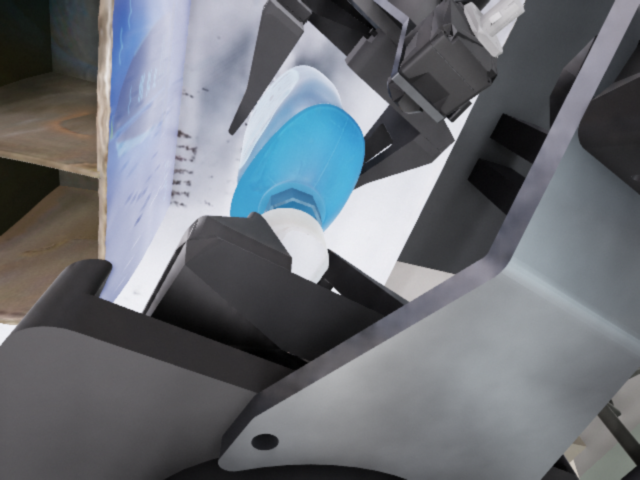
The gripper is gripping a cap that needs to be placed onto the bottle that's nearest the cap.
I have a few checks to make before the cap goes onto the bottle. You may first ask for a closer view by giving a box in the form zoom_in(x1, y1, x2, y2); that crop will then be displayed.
zoom_in(190, 140, 320, 270)
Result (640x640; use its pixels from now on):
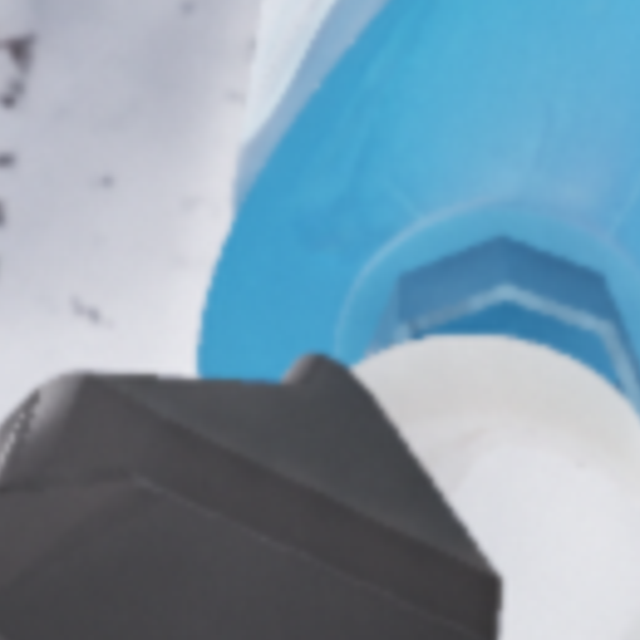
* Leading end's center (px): [469, 508]
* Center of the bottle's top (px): [506, 418]
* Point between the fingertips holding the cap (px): [471, 514]
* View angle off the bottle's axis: 29 degrees
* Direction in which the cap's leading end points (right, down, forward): [-0.09, -0.50, 0.86]
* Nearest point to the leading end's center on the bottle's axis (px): [515, 534]
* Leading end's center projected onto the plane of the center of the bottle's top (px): [464, 393]
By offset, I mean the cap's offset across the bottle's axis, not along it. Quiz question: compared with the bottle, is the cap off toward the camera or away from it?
Toward it
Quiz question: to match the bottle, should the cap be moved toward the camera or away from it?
Away from it
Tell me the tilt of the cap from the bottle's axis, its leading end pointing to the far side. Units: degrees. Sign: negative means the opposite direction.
0
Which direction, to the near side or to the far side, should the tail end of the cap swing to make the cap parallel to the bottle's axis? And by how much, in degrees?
0 degrees
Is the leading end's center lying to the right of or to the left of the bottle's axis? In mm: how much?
Left, 4 mm
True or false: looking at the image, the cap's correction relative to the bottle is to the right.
True
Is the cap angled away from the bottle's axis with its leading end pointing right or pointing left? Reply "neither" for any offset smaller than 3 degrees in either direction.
neither
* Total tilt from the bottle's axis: 1 degree
